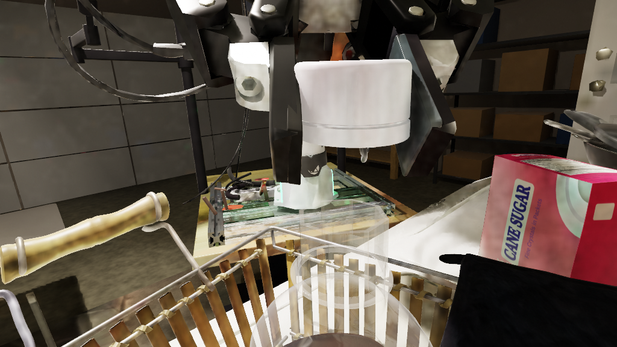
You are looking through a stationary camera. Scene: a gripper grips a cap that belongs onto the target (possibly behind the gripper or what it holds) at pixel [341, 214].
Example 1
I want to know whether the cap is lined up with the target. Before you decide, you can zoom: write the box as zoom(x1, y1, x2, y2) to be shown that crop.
zoom(170, 20, 470, 320)
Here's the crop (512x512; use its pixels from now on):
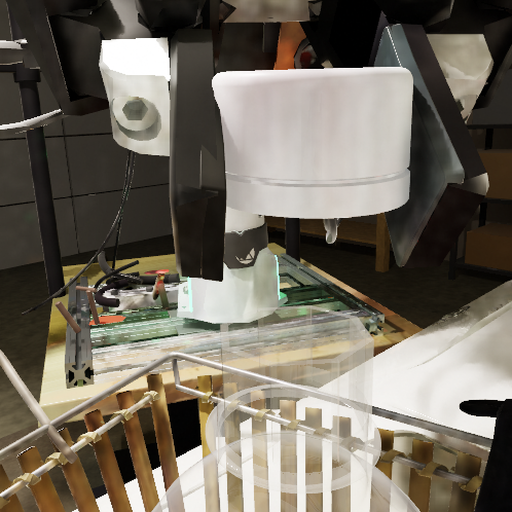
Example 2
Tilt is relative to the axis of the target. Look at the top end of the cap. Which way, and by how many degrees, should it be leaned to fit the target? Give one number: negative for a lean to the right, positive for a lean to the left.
+2°
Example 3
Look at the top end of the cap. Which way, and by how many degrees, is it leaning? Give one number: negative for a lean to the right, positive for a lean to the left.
-2°
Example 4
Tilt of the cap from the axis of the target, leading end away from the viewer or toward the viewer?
Away
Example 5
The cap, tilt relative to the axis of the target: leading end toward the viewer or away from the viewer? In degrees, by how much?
Away, 4°
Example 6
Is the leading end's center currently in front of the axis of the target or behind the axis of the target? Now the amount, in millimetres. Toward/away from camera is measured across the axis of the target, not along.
Behind, 3.9 mm
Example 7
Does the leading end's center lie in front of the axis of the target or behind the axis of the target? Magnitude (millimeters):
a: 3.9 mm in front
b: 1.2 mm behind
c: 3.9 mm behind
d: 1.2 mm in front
c
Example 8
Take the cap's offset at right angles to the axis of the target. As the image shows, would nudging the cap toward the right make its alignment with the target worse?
Yes
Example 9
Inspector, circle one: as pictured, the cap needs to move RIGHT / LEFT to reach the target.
Left
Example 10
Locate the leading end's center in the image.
[307, 194]
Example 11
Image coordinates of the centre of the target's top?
[292, 331]
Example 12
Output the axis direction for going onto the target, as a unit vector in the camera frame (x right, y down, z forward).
[0.04, 0.96, 0.26]
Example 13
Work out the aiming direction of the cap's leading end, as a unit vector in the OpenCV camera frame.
[0.03, 0.94, 0.34]
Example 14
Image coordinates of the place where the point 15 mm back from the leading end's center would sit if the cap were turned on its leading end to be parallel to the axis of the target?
[306, 99]
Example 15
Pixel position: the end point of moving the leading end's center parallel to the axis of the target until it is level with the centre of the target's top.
[308, 323]
